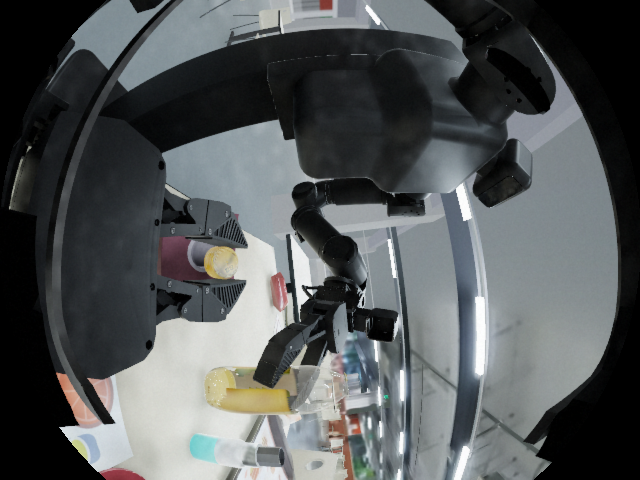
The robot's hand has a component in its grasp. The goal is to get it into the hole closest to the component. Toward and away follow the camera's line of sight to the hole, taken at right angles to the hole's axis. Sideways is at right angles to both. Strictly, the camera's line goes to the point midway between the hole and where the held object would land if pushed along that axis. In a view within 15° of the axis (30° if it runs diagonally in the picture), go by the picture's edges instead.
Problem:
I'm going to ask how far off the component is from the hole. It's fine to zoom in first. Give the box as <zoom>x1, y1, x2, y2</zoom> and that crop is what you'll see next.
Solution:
<zoom>150, 210, 250, 310</zoom>
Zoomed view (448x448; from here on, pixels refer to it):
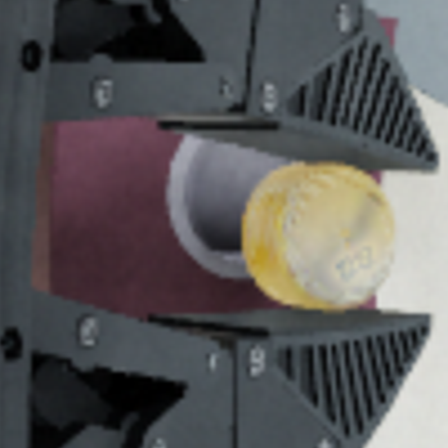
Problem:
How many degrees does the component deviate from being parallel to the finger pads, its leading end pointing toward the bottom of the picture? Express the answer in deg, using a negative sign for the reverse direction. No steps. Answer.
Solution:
-0.6
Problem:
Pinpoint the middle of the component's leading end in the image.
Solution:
(301, 234)
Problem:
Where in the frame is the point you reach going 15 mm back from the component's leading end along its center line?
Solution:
(338, 237)
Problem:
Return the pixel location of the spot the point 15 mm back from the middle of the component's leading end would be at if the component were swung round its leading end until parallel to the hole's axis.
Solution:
(333, 248)
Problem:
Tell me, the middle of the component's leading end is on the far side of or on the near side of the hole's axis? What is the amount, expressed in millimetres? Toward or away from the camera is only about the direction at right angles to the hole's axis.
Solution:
far side, 8.7 mm
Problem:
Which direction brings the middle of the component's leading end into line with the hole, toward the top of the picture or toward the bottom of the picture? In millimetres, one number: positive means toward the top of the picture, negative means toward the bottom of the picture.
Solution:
4.9
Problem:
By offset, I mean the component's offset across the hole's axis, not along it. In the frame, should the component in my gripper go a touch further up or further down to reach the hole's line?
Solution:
up
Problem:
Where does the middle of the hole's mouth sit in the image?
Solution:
(250, 190)
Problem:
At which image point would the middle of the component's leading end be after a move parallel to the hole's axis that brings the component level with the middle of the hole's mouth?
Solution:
(273, 223)
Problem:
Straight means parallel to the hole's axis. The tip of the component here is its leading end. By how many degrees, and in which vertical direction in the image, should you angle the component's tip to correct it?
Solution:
9.5° up
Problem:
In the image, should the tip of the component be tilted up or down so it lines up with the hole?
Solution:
up
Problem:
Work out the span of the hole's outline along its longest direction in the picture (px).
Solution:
147 px
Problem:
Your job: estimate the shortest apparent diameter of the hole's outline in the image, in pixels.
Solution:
128 px
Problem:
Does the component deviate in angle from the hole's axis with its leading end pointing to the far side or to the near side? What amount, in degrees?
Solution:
near side, 1.2 degrees
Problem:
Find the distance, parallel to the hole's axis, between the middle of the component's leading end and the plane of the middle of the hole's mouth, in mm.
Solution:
14.3 mm
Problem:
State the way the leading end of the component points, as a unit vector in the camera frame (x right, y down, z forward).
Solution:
[-0.85, 0.04, 0.53]
